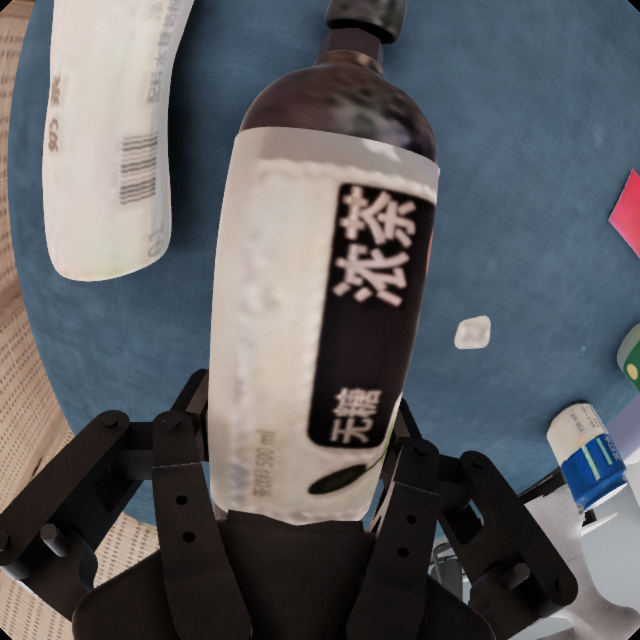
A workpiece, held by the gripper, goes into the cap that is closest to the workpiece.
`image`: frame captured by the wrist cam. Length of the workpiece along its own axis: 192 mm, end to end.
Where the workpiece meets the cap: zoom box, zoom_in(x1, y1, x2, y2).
zoom_in(110, 0, 440, 330)
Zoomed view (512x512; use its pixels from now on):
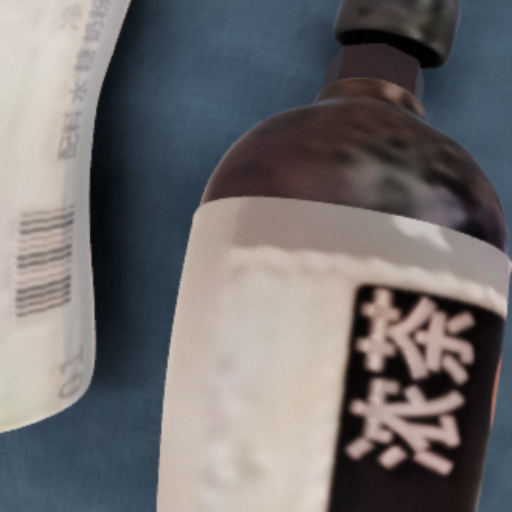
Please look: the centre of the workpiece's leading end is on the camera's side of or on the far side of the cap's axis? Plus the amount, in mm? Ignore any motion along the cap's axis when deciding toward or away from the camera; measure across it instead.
0.1 mm to the far side
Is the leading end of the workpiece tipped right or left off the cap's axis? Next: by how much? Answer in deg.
5° left
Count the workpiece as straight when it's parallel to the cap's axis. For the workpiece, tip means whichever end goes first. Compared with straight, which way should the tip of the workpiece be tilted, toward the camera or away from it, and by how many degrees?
Toward the camera, 24°
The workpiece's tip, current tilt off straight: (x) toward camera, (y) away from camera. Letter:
y
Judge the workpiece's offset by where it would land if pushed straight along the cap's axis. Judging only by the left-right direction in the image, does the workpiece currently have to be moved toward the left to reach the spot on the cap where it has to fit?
No
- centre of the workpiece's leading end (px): [376, 71]
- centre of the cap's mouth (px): [389, 48]
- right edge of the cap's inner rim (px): [440, 63]
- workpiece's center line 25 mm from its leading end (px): [363, 151]
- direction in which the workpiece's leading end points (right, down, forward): [0.14, -0.97, -0.20]
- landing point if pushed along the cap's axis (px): [383, 47]
